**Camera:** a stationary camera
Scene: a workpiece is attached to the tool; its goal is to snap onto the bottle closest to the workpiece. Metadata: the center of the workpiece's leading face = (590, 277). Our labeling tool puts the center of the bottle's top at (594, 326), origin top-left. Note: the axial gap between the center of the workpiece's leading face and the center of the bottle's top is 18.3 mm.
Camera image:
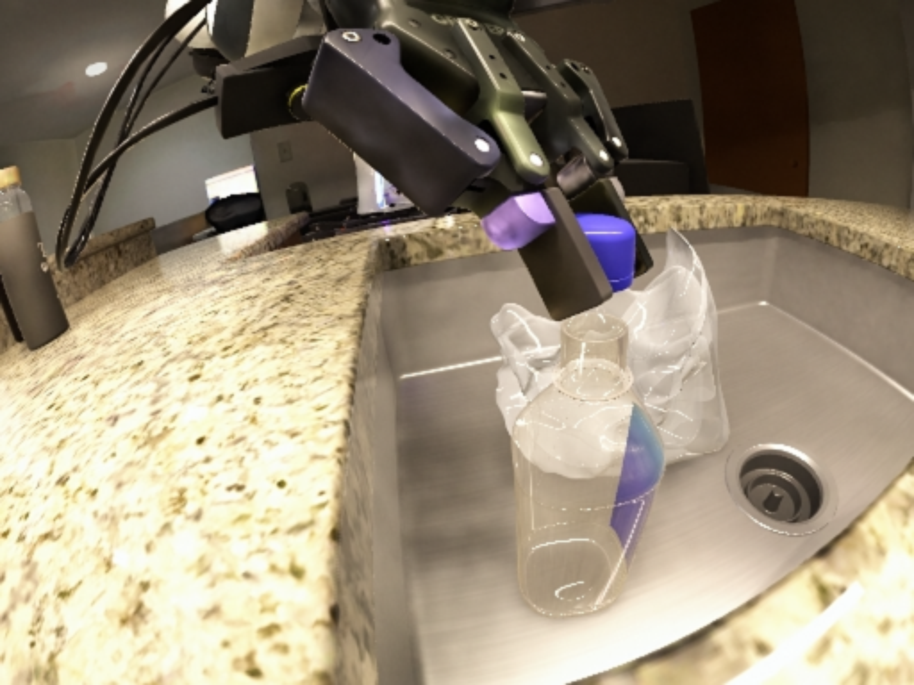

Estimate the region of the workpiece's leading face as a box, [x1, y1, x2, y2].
[547, 263, 632, 294]
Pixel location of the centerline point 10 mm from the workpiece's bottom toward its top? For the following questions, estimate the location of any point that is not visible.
(591, 249)
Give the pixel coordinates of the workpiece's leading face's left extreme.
(547, 274)
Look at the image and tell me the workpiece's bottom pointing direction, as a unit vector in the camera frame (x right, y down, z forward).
[0.08, 0.86, 0.50]
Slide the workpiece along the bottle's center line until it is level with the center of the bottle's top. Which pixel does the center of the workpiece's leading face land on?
(589, 324)
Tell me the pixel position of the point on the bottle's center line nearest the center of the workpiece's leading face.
(595, 278)
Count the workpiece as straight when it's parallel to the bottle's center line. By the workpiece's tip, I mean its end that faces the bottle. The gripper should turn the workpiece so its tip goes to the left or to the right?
So the tip goes to the right.
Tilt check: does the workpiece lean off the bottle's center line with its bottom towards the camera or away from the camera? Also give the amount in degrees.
2° away
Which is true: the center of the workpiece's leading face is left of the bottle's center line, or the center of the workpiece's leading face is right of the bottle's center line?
left
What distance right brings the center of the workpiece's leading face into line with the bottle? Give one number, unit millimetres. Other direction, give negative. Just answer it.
+1.7
